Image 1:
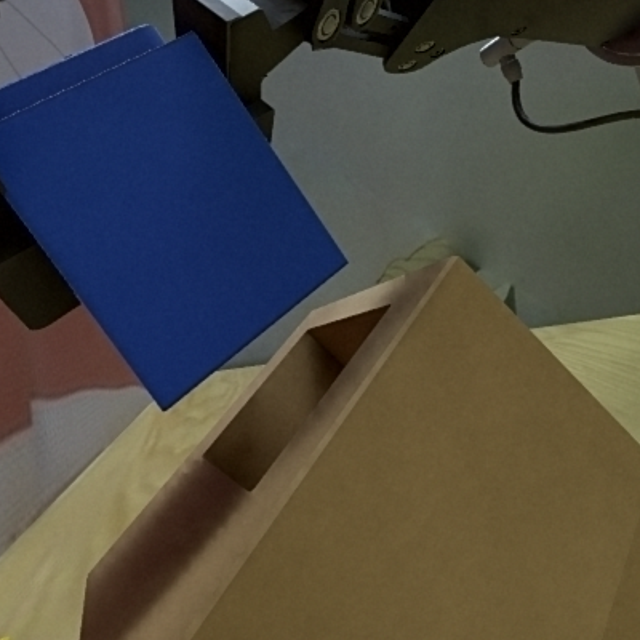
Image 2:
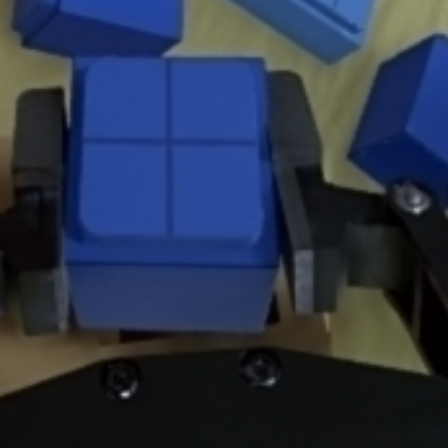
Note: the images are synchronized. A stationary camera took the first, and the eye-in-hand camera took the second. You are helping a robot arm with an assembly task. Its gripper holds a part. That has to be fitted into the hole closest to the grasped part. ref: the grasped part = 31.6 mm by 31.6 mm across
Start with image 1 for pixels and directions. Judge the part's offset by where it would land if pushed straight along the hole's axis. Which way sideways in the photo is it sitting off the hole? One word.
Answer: right
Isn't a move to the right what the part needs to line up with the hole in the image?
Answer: No
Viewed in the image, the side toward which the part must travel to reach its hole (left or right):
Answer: Left
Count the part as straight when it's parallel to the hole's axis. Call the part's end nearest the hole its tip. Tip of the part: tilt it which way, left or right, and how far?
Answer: 9.3° to the right
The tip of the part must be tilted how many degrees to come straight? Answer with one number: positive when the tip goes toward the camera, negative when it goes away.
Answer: +5.2°
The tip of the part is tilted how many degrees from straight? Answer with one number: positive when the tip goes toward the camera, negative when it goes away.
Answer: -5.2°
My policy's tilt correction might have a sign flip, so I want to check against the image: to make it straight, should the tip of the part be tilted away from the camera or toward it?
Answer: The tip should be tilted toward the camera.
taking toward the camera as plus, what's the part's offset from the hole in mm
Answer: +4.2 mm
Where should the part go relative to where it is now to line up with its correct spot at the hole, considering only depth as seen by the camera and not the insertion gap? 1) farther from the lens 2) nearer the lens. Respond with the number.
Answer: 1
